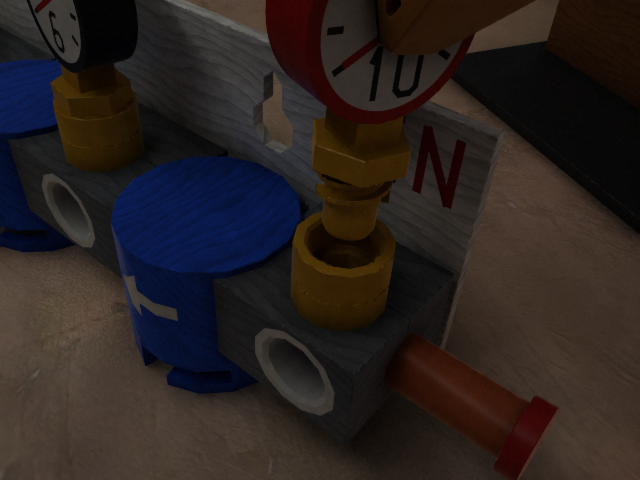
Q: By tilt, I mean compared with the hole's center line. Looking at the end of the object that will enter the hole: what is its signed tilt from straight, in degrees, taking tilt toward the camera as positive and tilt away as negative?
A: 5°
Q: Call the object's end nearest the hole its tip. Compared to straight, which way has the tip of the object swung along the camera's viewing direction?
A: Toward the camera
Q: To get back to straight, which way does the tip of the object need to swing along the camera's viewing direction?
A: Away from the camera
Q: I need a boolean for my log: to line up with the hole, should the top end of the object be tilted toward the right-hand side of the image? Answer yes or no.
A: no
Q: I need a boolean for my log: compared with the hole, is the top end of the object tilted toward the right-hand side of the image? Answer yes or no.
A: yes
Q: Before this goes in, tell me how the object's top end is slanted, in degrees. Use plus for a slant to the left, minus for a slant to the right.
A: -2°
